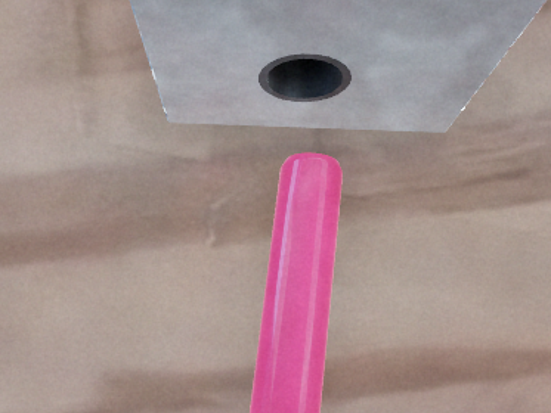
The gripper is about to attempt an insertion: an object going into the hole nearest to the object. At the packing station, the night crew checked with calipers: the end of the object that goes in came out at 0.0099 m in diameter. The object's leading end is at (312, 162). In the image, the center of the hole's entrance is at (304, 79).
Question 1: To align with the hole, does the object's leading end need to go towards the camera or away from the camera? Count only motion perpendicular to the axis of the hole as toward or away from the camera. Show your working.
Leading end at (312, 162), hole at (304, 79)
Gap along the axis ≈ 14.1 mm
Pushed straight in, it lands at (316, 77)
Its miss has a component of 2.7 px towards the camera
Scale that way ≈ 3.32 px/mm
Offset = 2.7 / 3.32 = 0.8 mm
Answer: away

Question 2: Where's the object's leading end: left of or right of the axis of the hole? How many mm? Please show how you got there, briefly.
Leading end at (312, 162), hole at (304, 79)
Gap along the axis ≈ 14.1 mm
Pushed straight in, it lands at (316, 77)
Its miss has a component of 11.9 px right
Scale that way ≈ 6.41 px/mm
Offset = 11.9 / 6.41 = 1.9 mm
Answer: 1.9 mm right

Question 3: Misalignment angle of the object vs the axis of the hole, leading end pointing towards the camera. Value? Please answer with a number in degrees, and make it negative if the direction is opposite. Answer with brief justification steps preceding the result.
If it were straight, the object would be seen about 68° from end-on
It's seen about 69° from end-on
Its back end leans 69 - 68 = 1° away from the camera, so its leading end points towards the camera
Answer: 1

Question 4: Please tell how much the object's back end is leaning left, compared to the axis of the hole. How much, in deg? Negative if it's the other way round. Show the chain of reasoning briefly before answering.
Leading end at (312, 162)
30 mm back along its center line: (290, 356)
If it were straight, that would be at (302, 357)
The difference has a component of 12.1 px left
At about 6.82 px/mm, that's 12.1 / 6.82 = 1.8 mm
Its back end leans asin(1.8 / 30) = 3° that way, so its leading end points right
Answer: 3

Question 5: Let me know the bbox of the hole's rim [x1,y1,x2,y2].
[266, 58, 343, 98]

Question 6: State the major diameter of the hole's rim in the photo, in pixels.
77

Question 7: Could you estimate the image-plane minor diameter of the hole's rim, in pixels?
40

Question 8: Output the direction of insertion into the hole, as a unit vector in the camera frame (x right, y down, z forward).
[0.07, -0.99, 0.12]

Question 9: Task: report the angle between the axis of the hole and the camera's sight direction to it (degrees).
61

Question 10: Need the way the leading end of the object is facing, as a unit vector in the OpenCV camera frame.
[0.12, -0.99, 0.10]

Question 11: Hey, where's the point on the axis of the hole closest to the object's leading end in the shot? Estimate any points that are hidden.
(300, 164)
